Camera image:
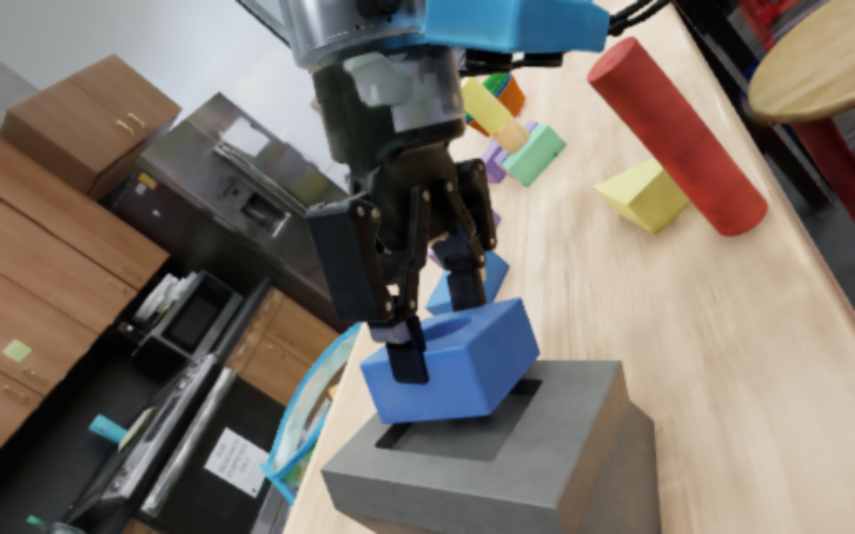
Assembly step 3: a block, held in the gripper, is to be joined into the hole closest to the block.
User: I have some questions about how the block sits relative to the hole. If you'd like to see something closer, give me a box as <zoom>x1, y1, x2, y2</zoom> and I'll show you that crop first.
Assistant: <zoom>300, 170, 640, 510</zoom>
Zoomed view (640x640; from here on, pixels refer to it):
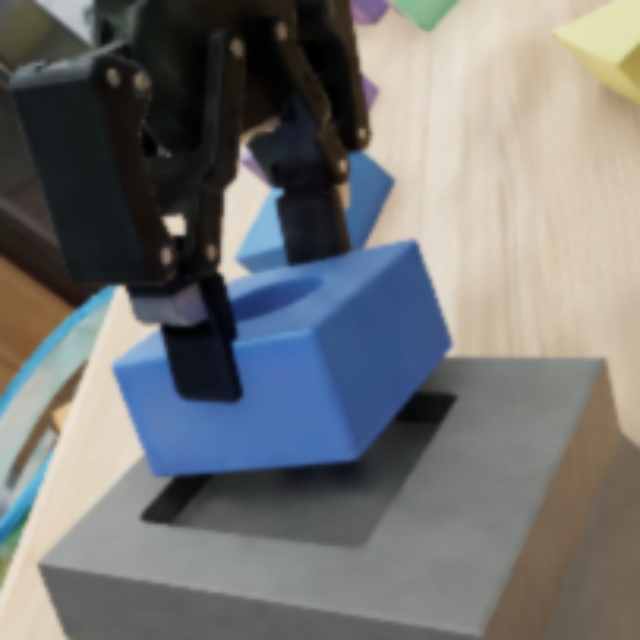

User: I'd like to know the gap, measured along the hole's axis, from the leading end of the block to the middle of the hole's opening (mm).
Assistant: 10.1 mm

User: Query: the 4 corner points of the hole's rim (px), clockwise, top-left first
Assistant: (257,387), (460,393), (362,550), (133,521)

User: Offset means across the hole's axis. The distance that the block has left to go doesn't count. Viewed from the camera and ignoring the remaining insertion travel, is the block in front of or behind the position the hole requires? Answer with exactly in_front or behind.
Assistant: behind

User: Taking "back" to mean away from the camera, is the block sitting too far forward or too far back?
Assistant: too far back

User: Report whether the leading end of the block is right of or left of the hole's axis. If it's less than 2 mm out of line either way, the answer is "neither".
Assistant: right

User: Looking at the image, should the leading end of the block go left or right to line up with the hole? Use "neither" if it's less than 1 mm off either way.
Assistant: left

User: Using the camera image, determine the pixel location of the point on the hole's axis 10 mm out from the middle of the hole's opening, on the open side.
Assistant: (293,428)

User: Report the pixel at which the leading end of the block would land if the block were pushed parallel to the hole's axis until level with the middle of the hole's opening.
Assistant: (315,437)

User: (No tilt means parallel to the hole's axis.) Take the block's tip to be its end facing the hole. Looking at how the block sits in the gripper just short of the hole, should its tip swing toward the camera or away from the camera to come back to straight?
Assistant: Its tip should swing 9° away from the camera.

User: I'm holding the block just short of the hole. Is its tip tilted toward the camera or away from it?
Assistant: Toward the camera.

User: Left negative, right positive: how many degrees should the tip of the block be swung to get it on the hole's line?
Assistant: -4°

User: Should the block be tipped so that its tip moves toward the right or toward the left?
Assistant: Its tip should move toward the left.

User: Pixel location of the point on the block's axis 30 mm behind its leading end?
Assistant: (273,323)

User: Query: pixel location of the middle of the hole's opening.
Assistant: (301,455)

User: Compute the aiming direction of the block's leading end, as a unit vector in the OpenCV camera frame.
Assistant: [0.35, 0.93, 0.12]
